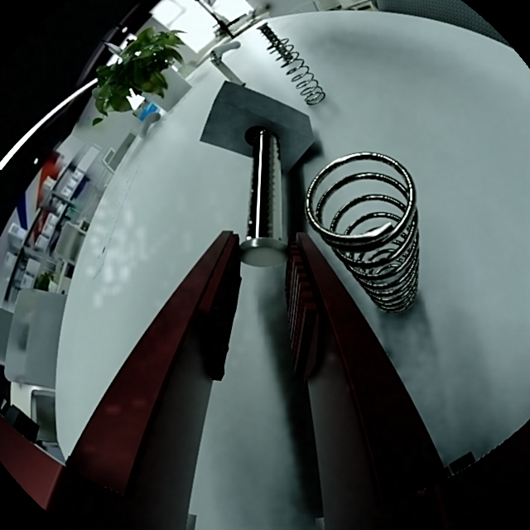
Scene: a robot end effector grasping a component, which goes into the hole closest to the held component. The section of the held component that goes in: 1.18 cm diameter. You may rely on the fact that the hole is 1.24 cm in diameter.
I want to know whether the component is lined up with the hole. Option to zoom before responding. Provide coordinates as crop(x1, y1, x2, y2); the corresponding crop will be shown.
crop(220, 130, 340, 250)
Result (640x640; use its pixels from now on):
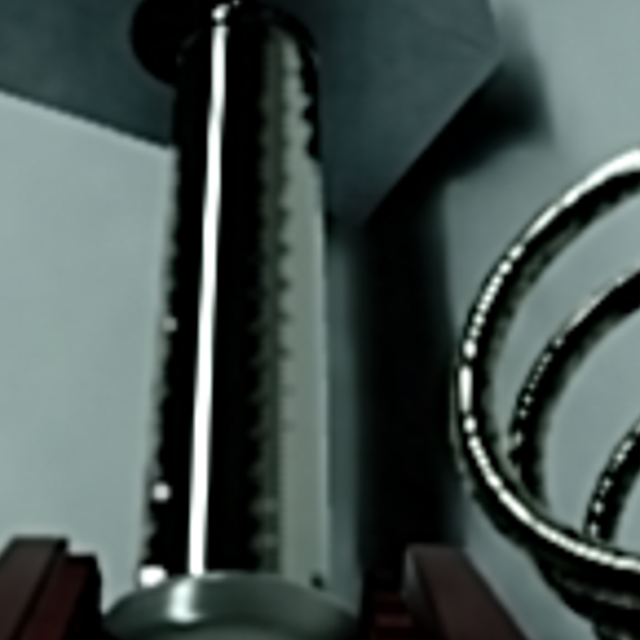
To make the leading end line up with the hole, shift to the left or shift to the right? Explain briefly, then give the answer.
Leading end at (247, 53), hole at (200, 36)
Gap along the axis ≈ 2.5 mm
Pushed straight in, it lands at (248, 38)
Its miss has a component of 47.9 px to the right
Scale that way ≈ 11.43 px/mm
Offset = 47.9 / 11.43 = 4.2 mm
Answer: Left
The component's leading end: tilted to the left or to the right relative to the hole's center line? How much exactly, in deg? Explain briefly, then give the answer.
Leading end at (247, 53)
50 mm back along its center line: (232, 546)
If it were straight, that would be at (222, 527)
The difference has a component of 12.4 px to the right
At about 16.24 px/mm, that's 12.4 / 16.24 = 0.8 mm
Its rear end leans asin(0.8 / 50) = 1° that way, so its leading end points to the left
Answer: 1° left
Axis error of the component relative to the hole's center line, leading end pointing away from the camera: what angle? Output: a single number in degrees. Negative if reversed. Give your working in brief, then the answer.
Leading end at (247, 53)
50 mm back along its center line: (232, 546)
If it were straight, that would be at (222, 527)
The difference has a component of 18.7 px further from the camera
At about 8.78 px/mm, that's 18.7 / 8.78 = 2.1 mm
Its rear end leans asin(2.1 / 50) = 2° that way, so its leading end points nearer to the camera
Answer: -2
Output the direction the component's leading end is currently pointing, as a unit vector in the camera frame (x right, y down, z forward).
[0.02, -0.93, 0.37]
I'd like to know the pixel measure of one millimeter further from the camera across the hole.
9.0
